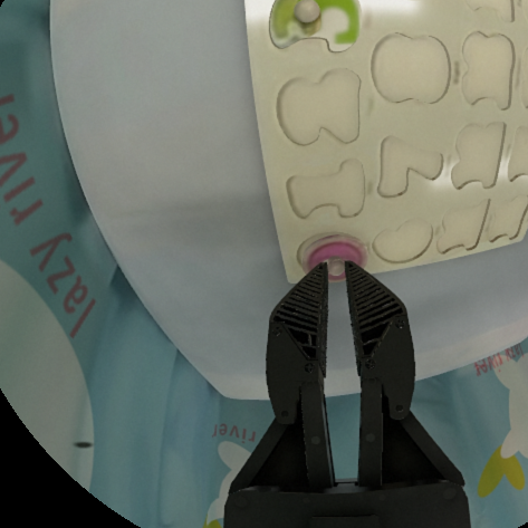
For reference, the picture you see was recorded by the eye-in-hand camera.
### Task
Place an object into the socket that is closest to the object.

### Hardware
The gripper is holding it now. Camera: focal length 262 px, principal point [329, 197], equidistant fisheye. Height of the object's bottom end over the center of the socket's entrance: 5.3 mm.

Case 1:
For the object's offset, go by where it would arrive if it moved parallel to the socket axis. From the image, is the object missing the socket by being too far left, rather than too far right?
No
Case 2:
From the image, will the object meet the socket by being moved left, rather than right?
Yes
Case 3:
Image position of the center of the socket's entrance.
[329, 255]
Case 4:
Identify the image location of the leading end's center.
[335, 259]
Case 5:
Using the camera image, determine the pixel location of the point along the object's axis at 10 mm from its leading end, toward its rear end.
[337, 269]
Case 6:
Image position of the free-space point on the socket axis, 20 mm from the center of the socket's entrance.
[333, 275]
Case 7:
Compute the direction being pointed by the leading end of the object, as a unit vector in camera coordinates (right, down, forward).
[-0.14, -0.44, 0.89]
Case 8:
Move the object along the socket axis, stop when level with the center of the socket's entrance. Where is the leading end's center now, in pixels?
[334, 254]
